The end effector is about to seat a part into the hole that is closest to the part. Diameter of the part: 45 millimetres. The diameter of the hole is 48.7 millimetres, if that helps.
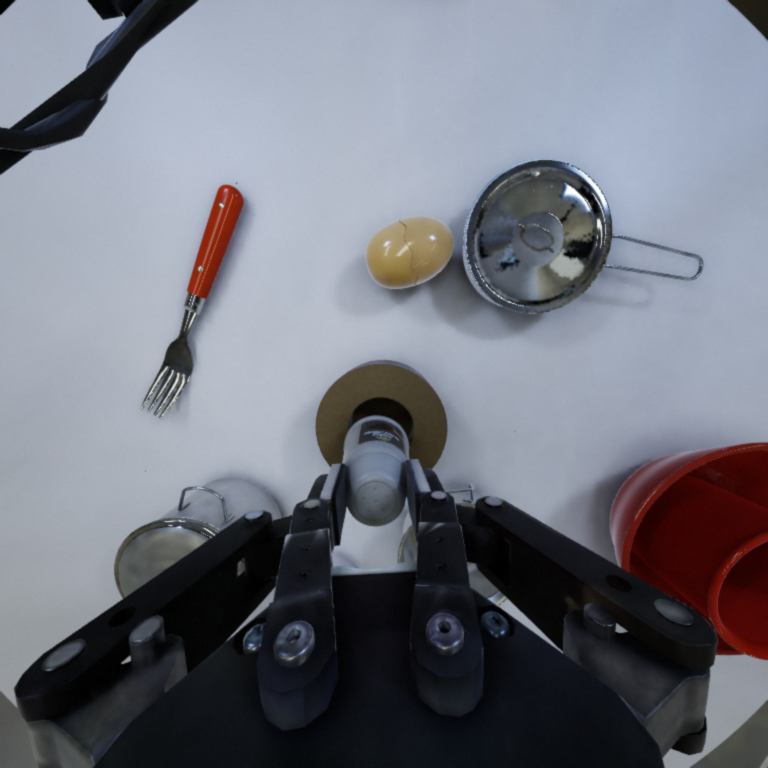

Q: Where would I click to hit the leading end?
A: [376, 446]

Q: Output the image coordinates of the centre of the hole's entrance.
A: [380, 430]

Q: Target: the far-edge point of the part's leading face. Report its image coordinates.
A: [371, 476]

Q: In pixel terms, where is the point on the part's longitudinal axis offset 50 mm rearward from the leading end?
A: [375, 478]

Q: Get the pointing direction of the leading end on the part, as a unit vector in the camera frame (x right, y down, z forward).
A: [-0.02, -0.14, 0.99]

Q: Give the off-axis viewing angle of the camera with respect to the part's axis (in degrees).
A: 20°

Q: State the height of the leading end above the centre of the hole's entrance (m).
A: 0.010 m

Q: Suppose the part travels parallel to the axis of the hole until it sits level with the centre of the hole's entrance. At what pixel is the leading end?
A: [377, 441]

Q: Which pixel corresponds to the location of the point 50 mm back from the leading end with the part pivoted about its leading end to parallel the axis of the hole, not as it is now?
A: [370, 480]

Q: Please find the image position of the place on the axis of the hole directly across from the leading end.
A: [380, 434]

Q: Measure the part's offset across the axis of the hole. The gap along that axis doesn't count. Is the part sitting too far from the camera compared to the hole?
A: Yes

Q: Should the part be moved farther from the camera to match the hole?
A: No

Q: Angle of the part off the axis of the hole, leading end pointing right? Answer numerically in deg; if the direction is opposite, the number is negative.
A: -3

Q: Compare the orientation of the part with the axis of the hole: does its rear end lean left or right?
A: right
